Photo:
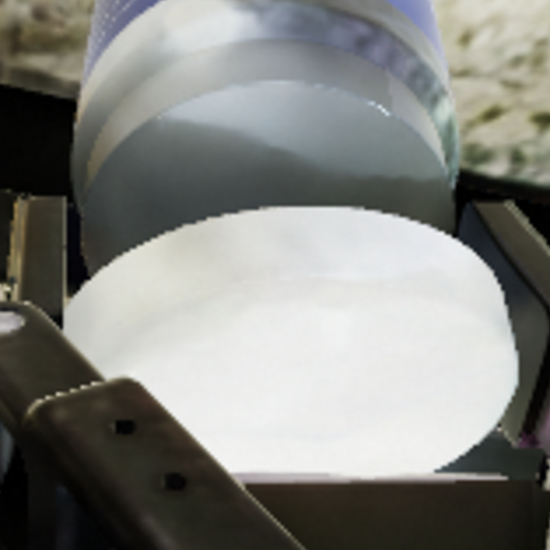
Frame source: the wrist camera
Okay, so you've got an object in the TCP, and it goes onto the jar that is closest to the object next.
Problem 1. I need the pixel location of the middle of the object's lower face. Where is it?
[272, 353]
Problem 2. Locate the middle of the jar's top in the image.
[263, 244]
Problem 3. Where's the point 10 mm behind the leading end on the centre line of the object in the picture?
[279, 411]
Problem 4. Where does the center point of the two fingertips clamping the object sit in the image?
[251, 242]
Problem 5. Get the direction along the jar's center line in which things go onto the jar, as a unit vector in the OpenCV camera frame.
[0.08, -0.75, 0.66]
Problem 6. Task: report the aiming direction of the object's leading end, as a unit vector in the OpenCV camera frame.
[-0.01, -0.84, 0.54]
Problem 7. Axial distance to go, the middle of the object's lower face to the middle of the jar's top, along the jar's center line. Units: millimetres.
19.4 mm
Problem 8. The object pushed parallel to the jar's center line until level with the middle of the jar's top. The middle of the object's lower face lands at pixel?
[267, 264]
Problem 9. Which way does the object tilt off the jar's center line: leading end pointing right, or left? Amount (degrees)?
Left, 4 degrees
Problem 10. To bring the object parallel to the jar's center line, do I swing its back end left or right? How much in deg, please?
Left, 4 degrees
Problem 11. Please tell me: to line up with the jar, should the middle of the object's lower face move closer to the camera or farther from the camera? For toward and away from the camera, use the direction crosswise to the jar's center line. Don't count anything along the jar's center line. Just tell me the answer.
Closer
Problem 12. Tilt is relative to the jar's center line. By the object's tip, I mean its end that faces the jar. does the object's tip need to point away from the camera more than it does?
yes
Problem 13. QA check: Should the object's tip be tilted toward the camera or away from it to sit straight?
The tip should be tilted 9° away from the camera.
